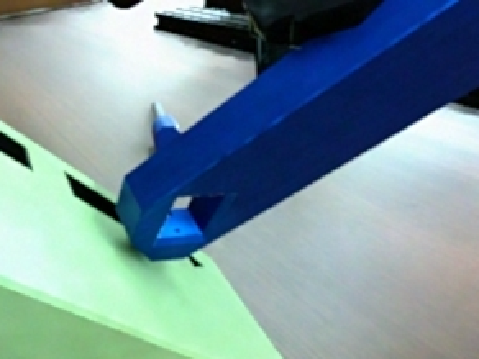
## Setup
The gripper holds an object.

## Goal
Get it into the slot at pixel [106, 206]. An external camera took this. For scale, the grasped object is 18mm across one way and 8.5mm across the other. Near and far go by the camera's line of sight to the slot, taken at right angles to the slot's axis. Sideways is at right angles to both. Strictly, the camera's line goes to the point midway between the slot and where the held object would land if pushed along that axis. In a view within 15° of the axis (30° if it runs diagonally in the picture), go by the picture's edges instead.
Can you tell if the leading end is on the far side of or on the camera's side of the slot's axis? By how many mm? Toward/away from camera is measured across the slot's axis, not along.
10.8 mm to the camera's side
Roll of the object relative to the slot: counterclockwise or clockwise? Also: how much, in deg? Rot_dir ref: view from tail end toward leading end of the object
10.5 degrees counterclockwise
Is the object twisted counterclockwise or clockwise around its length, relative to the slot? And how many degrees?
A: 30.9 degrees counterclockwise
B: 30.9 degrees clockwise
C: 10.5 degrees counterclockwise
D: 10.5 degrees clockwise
C
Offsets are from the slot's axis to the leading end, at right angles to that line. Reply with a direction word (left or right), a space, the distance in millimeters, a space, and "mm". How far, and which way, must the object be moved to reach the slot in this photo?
left 7.2 mm
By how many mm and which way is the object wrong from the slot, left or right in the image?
7.2 mm right
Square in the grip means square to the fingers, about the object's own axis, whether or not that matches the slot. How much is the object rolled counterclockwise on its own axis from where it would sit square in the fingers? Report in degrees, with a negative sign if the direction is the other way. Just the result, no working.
2.2
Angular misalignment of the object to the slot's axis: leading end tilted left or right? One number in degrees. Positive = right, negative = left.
-14.2
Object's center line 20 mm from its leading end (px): (245, 162)
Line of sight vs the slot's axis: 75.1 degrees
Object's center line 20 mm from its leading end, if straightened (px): (226, 136)
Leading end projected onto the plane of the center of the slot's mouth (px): (124, 244)
